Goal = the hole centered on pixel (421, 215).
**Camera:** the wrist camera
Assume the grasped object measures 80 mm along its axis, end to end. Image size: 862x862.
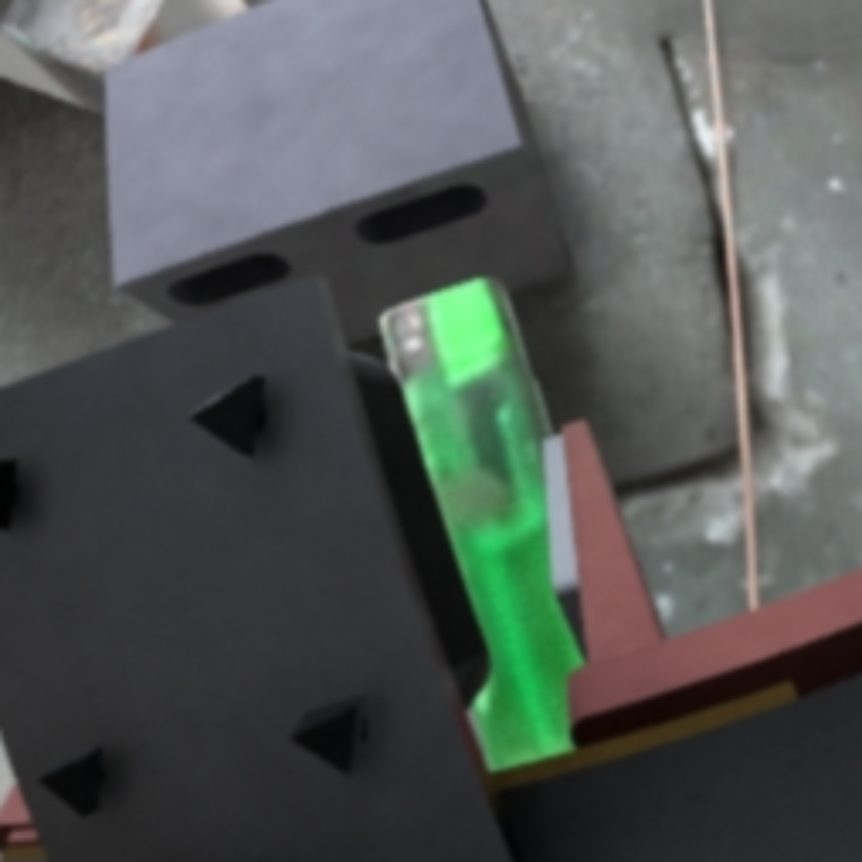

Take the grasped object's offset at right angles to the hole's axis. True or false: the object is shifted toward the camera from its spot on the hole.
True

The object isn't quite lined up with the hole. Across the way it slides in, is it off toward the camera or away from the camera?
toward

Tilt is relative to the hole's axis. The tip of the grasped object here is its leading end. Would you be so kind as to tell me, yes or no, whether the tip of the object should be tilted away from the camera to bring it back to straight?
No

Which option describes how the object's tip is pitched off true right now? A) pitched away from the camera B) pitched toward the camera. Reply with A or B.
A
